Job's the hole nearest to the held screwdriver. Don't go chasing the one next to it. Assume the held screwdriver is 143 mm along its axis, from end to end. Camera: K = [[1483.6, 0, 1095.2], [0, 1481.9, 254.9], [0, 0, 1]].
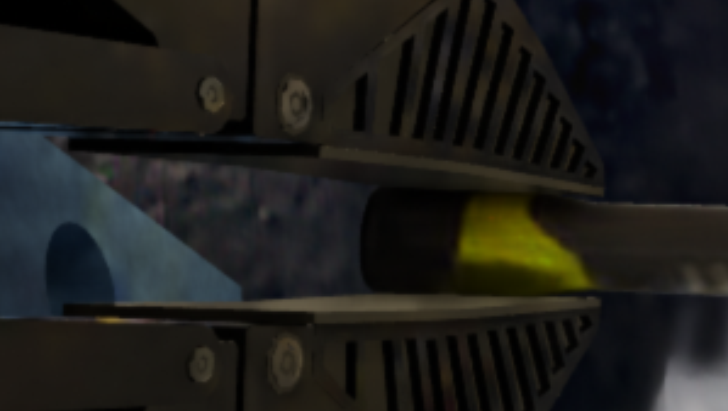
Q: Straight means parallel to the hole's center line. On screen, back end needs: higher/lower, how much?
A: Higher, 12°
